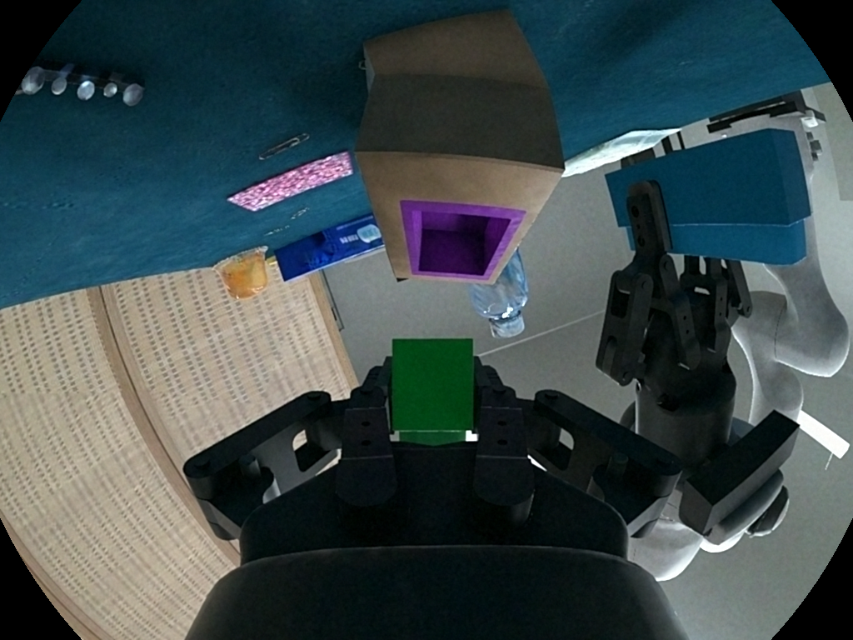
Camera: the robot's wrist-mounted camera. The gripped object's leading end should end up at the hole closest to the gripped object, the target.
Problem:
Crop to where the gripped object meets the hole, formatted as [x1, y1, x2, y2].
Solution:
[230, 130, 600, 500]
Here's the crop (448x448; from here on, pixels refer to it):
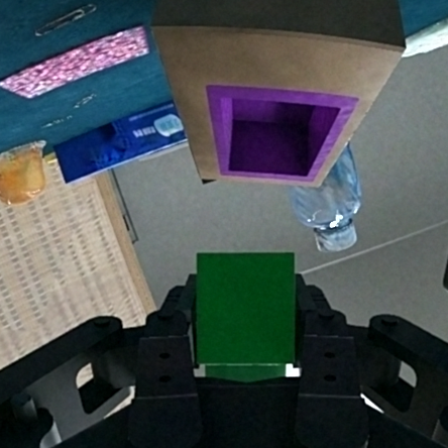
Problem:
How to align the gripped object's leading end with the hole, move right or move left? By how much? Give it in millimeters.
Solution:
8 mm right
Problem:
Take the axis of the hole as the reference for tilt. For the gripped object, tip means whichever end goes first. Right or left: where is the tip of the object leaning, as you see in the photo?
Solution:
left
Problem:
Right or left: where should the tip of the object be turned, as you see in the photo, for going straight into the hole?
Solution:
right
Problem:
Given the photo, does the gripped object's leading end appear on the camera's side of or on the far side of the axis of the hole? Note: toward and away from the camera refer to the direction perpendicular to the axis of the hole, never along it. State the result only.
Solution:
far side
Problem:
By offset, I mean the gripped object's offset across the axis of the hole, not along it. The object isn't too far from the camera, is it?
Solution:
Yes, it is.
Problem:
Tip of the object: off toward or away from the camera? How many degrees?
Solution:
Toward, 6.0°
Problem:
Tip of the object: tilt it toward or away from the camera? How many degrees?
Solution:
Away, 6.0°
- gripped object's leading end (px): [245, 254]
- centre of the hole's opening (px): [273, 145]
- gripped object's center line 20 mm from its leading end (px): [245, 305]
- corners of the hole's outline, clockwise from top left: [220, 97], [341, 107], [307, 176], [228, 170]
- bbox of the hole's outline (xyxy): [220, 97, 341, 176]
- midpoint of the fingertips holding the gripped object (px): [245, 302]
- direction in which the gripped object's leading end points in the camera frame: [0.00, -1.00, 0.08]
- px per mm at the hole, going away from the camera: 1.0
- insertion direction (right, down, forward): [0.07, -0.98, 0.18]
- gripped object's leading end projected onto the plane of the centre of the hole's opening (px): [251, 159]
